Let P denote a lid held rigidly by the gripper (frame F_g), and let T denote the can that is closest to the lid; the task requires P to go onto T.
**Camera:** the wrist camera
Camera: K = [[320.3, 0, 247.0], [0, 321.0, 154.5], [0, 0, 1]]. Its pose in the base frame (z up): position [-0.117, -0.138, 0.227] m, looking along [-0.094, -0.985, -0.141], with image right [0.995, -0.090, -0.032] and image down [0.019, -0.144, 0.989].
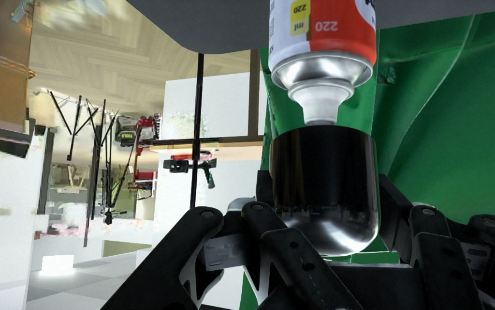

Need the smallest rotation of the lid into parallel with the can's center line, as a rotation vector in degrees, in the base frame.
[15, 1, 0]

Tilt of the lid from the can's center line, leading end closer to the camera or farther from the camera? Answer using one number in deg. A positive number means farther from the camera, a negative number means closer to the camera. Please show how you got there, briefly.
If it were straight, the lid would be seen about 81° from end-on
It's seen about 66° from end-on
Its tail end leans 81 - 66 = 15° closer to the camera, so its leading end points farther from the camera
Answer: 15

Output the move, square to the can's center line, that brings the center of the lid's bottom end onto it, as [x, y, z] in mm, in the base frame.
[-1.7, 10.2, 0.0]

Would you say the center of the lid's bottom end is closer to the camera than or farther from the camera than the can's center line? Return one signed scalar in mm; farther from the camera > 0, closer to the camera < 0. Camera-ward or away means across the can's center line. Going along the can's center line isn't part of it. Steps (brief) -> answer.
Leading end at (320,149), can at (320,123)
Gap along the axis ≈ 10.9 mm
Pushed straight on, it lands at (320,128)
Its miss has a component of 4.7 px farther from the camera
Scale that way ≈ 0.45 px/mm
Offset = 4.7 / 0.45 = 10.4 mm
Answer: 10.4

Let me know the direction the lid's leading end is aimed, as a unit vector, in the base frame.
[0.02, -0.26, -0.97]
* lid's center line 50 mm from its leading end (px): (323,248)
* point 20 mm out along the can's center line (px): (320,164)
